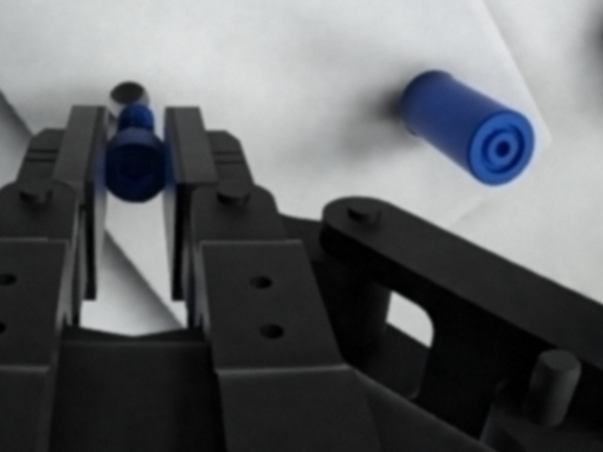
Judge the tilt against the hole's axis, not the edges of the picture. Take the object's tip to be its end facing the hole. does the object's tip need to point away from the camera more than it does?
yes
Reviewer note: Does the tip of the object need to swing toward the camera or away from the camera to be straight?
The tip needs to swing 4° away from the camera.
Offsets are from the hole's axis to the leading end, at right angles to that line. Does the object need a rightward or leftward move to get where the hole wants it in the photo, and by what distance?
Leftward, 1 mm
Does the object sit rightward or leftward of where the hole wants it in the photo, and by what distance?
Rightward, 1 mm
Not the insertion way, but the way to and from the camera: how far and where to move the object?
4 mm closer to the camera
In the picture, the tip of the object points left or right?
right
